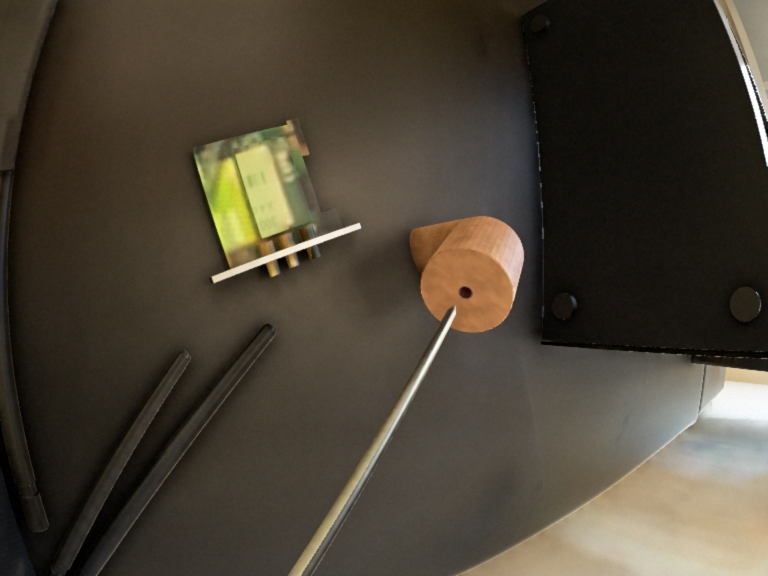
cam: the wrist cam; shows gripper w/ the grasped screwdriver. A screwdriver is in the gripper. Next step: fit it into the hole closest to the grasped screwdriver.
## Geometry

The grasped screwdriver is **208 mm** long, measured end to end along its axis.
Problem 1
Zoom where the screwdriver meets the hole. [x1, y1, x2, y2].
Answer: [410, 260, 510, 360]
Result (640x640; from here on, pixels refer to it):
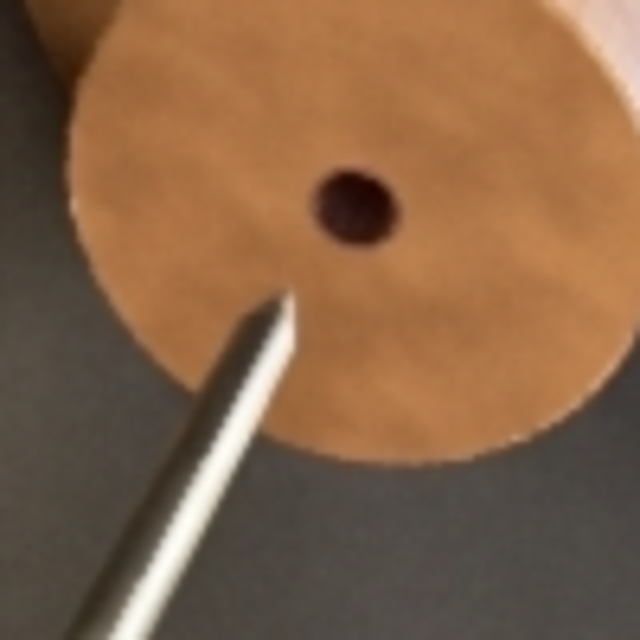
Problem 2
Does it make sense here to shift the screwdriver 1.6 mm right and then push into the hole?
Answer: Not yet. Swing the screwdriver's rear end 4 deg to the far side, pivoting on its leading end. Then make that move, and push it straight in.
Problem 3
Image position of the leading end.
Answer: (284, 296)
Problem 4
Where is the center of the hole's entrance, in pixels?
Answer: (355, 209)
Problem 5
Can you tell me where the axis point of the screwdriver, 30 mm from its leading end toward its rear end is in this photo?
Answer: (159, 535)
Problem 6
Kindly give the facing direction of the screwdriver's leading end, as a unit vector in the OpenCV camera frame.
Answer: [0.38, -0.41, 0.83]
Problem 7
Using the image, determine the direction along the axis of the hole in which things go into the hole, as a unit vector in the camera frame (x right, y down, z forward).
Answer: [0.40, -0.46, 0.79]
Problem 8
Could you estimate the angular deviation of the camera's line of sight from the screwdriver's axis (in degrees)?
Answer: 30 deg
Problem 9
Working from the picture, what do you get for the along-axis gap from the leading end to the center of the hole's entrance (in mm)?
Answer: 12.9 mm
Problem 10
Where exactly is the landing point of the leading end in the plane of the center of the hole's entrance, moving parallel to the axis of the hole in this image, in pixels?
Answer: (332, 204)
